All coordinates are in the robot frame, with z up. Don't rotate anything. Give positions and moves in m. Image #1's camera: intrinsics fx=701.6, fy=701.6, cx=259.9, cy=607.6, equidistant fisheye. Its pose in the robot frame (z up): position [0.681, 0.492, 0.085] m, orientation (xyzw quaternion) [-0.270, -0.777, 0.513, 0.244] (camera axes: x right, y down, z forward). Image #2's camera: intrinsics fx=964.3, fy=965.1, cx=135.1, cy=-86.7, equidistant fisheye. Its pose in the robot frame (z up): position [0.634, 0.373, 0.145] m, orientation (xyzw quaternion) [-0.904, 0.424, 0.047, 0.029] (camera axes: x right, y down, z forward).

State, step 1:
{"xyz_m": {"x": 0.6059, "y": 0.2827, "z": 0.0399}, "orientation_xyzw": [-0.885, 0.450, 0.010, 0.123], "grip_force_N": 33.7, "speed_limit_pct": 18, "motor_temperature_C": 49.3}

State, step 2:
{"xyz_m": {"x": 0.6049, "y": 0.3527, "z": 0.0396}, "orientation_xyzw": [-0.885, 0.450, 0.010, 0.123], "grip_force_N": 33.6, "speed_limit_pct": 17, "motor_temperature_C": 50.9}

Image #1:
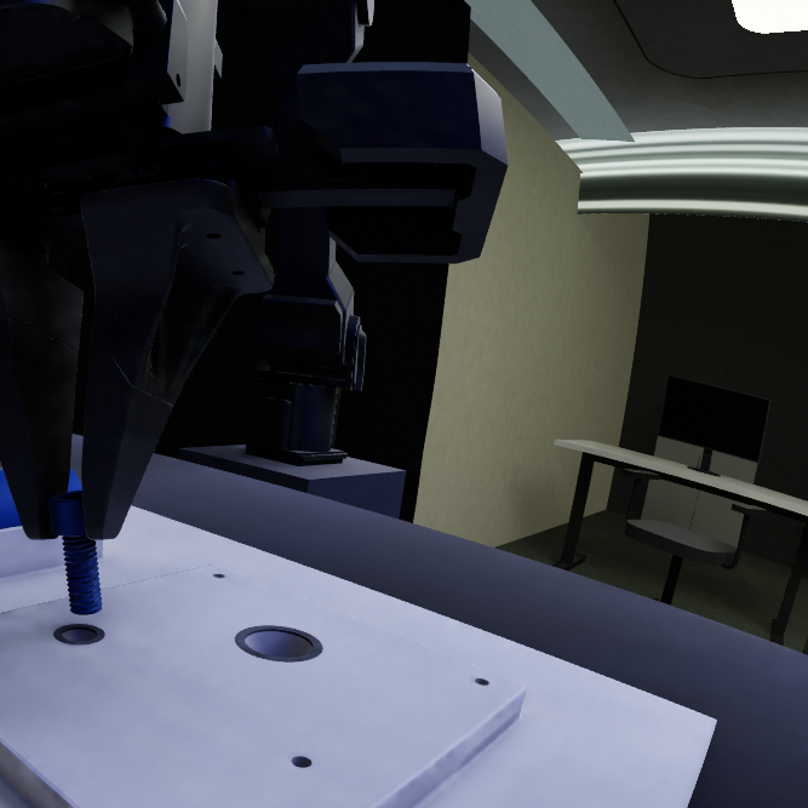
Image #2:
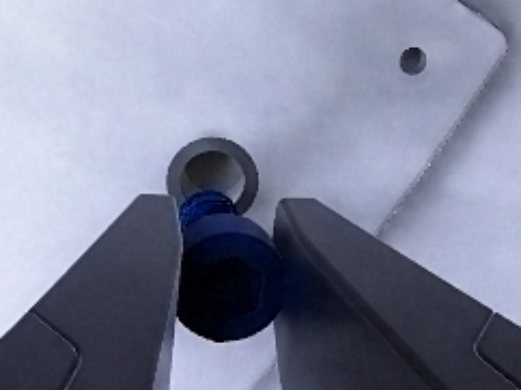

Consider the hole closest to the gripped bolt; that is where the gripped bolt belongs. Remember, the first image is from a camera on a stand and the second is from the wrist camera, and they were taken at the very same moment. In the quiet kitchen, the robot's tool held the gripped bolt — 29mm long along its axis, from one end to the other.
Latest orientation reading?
[-0.885, 0.450, 0.010, 0.123]
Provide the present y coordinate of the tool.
0.3527
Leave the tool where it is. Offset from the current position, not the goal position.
{"x": 0.0000, "y": 0.0000, "z": 0.0000}
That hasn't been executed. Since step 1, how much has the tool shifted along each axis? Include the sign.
{"x": -0.0010, "y": 0.0700, "z": -0.0003}
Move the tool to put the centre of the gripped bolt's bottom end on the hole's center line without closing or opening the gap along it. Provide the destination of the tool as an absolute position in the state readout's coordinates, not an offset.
{"x": 0.6080, "y": 0.3547, "z": 0.0396}
